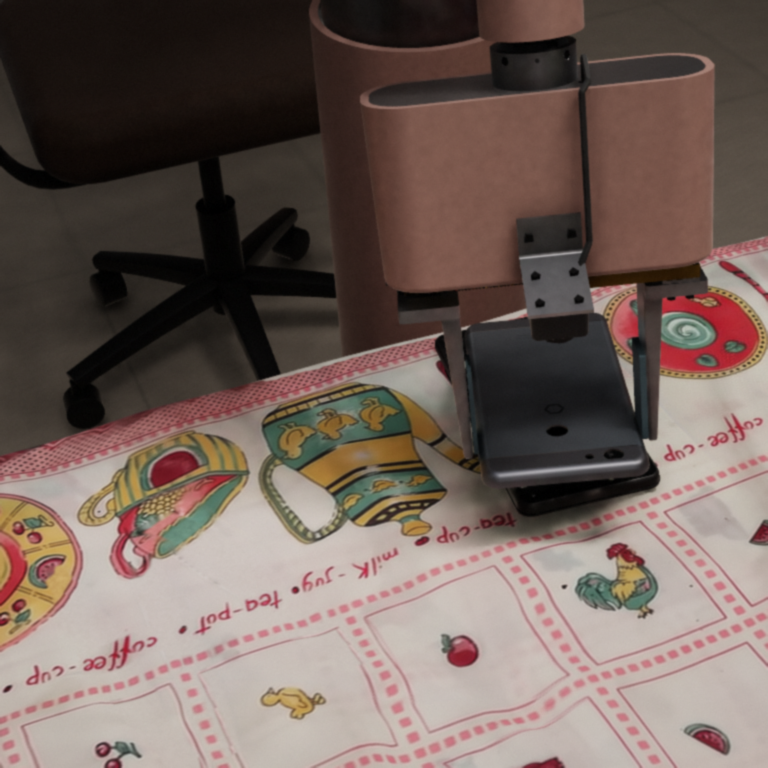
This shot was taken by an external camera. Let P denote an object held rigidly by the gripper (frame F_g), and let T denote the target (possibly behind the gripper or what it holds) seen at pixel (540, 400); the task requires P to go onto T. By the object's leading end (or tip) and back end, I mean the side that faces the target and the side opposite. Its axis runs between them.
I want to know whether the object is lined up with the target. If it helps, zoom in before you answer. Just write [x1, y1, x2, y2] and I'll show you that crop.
[328, 260, 768, 700]
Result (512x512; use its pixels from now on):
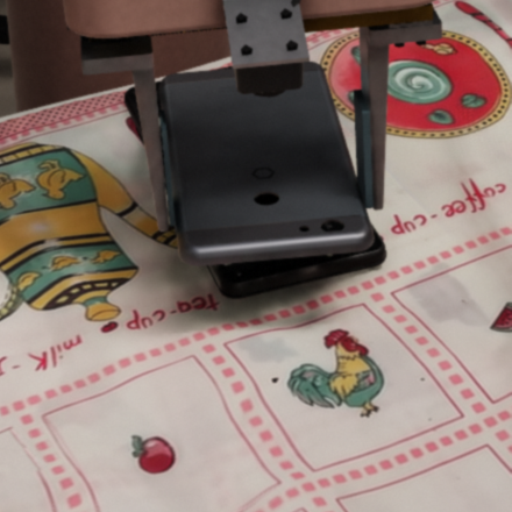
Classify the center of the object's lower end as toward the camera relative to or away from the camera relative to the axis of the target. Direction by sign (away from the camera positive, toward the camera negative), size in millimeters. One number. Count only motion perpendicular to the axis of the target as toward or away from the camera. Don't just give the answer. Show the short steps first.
Leading end at (257, 159), target at (246, 163)
Gap along the axis ≈ 22.6 mm
Pushed straight on, it lands at (256, 200)
Its miss has a component of 37.3 px toward the camera
Scale that way ≈ 1.45 px/mm
Offset = 37.3 / 1.45 = 25.7 mm
So: -25.7
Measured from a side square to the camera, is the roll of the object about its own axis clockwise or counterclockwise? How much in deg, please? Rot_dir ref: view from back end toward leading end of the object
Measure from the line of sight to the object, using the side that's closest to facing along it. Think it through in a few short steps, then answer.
Across its leading end, its midline runs from (167, 168) to (347, 151)
Square to the camera, that would run from (167, 164) to (348, 155)
So it's rolled about 5° counterclockwise
So: counterclockwise, 5°
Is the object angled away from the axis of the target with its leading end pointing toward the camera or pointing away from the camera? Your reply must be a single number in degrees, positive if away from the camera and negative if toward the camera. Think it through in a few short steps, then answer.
If it were straight, the object would be seen about 51° from end-on
It's seen about 59° from end-on
Its back end leans 59 - 51 = 8° away from the camera, so its leading end points toward the camera
So: -8
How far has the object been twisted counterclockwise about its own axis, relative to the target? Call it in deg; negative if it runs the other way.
-14
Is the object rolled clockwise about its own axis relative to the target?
yes
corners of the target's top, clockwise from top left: (120, 87), (264, 56), (391, 249), (225, 288)
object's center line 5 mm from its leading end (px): (256, 149)
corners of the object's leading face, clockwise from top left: (157, 84), (322, 69), (377, 250), (179, 268)
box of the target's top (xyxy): [120, 56, 391, 288]
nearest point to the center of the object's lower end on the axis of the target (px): (247, 122)
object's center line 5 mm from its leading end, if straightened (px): (257, 150)
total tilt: 8°
